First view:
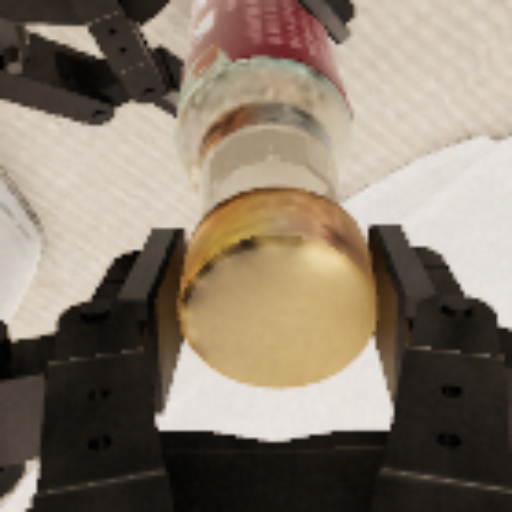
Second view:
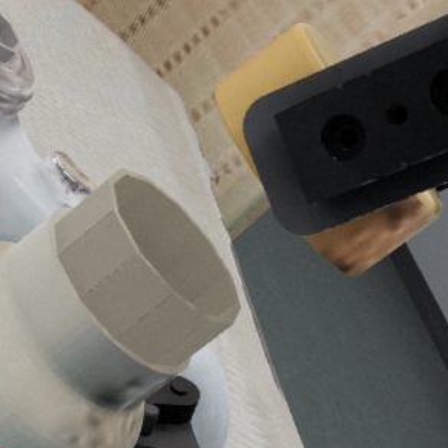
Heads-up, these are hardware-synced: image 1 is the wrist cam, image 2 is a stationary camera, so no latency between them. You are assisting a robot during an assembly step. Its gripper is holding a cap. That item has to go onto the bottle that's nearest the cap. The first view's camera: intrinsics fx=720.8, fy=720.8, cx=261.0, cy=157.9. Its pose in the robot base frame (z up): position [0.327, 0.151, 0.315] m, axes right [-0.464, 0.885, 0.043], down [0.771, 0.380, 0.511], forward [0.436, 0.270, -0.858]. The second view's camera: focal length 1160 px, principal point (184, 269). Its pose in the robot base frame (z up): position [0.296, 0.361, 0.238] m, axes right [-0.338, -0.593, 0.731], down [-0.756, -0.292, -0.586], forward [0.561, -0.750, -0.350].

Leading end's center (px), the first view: (277, 263)
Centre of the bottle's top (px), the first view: (270, 214)
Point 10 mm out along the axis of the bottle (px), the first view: (273, 238)
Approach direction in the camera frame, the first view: [-0.04, -0.51, 0.86]
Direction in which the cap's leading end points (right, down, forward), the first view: [0.02, -0.49, 0.87]
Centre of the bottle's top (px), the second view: (177, 245)
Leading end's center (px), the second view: (287, 180)
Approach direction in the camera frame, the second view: [-0.73, 0.59, 0.35]
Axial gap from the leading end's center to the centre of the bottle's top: 23 mm
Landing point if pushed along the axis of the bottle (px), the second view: (187, 260)
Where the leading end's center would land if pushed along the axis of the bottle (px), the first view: (271, 203)
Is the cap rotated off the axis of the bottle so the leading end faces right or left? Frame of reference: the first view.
Right
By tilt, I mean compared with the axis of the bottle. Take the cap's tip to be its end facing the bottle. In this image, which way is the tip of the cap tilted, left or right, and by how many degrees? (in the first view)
Right, 3.5 degrees
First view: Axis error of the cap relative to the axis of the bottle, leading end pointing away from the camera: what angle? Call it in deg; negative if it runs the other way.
2.0
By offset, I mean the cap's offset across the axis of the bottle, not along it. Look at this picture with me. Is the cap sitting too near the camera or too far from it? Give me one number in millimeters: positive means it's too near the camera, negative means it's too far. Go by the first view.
+3 mm
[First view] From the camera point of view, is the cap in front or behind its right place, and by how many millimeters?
In front, 3 mm
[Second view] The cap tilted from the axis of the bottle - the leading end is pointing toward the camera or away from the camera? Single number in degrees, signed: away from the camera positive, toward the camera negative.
-3.3
